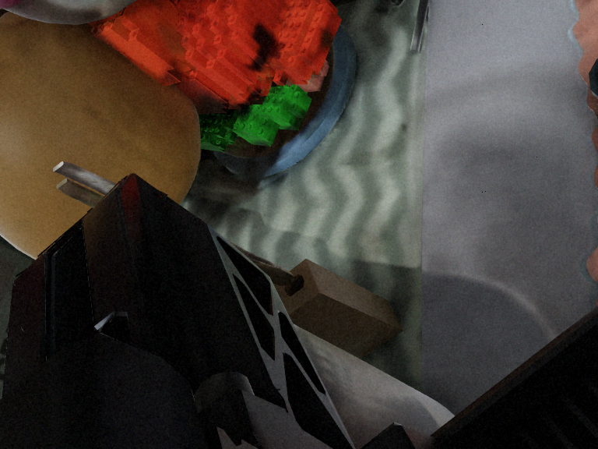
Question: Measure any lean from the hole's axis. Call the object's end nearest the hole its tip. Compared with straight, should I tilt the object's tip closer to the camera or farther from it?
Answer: Closer to the camera.
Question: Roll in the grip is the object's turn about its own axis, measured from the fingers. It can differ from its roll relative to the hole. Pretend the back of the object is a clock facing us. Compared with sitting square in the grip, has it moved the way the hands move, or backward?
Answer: It has moved the way the hands move, 12°.
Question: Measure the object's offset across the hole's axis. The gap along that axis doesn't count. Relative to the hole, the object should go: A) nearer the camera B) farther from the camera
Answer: A
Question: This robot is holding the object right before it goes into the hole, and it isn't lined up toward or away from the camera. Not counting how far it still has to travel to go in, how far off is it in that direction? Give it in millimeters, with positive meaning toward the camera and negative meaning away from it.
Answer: -2 mm
